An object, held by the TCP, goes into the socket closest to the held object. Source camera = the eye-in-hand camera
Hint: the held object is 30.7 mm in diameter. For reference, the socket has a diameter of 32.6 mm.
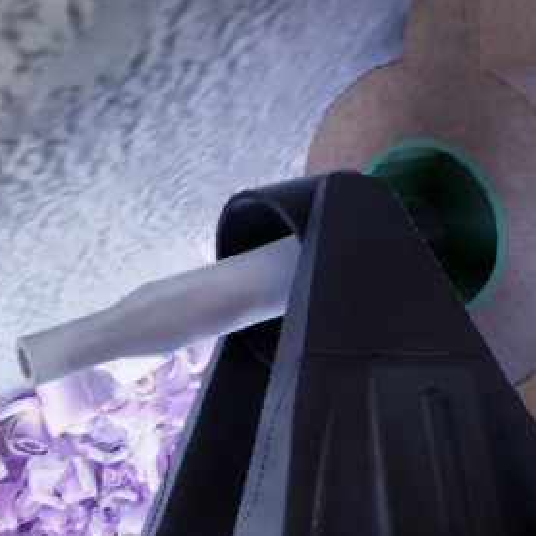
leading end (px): (418, 231)
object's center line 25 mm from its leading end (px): (314, 266)
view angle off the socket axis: 37°
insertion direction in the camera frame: [0.62, -0.12, 0.77]
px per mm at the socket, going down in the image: 5.2
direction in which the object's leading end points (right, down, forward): [0.74, -0.19, 0.64]
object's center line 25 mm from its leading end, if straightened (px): (331, 258)
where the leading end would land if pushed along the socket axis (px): (423, 230)

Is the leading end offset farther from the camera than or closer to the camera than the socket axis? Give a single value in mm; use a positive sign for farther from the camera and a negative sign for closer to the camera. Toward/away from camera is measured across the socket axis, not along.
0

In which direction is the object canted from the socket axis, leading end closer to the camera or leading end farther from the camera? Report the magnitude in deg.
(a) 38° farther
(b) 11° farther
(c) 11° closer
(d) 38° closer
c
